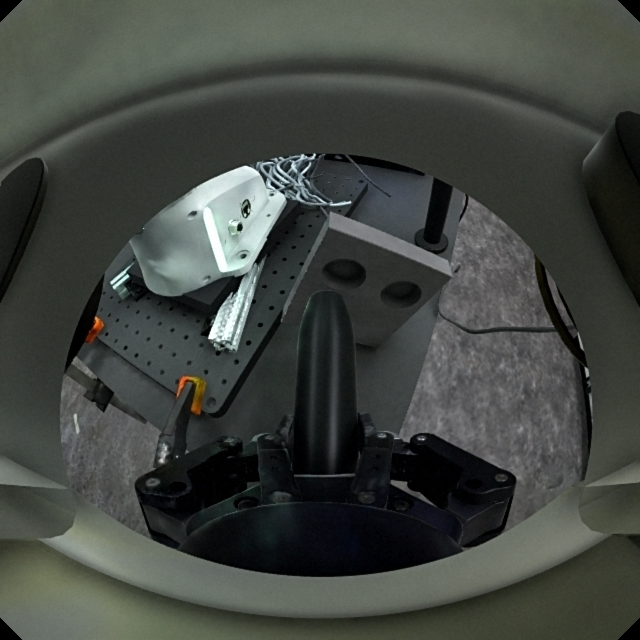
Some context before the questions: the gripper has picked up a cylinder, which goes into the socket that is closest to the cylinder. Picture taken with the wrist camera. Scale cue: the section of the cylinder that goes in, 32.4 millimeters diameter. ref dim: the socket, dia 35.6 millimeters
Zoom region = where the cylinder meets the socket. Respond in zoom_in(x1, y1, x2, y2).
zoom_in(170, 190, 450, 470)
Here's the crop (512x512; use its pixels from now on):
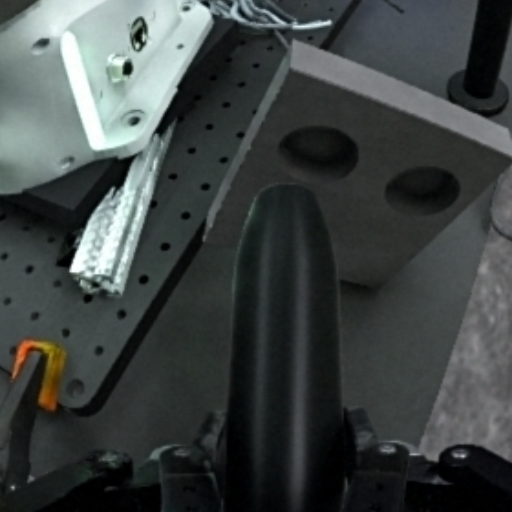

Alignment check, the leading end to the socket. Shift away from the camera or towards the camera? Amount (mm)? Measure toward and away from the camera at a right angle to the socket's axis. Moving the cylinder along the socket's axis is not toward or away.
away, 0.5 mm

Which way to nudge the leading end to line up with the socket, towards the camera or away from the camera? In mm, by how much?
away, 0.5 mm

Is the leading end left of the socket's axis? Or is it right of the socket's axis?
left

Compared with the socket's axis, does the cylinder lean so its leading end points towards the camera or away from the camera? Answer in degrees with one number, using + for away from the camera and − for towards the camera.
-6

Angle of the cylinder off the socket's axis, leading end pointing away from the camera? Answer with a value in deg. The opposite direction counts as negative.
-6

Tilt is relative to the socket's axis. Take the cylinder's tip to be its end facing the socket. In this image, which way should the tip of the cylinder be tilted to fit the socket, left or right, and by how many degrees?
Right, 4 degrees

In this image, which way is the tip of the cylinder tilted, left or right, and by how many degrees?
Left, 4 degrees

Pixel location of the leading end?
[286, 198]

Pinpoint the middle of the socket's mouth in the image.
[317, 156]

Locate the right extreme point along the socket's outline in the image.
[359, 158]

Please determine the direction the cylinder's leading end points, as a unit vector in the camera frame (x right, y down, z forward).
[0.01, -0.87, 0.49]

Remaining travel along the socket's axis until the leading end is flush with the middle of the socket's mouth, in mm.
25.3 mm

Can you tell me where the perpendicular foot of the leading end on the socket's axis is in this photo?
[316, 201]

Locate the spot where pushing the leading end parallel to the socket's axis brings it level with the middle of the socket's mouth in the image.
[290, 153]

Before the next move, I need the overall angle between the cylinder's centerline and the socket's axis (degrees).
7°
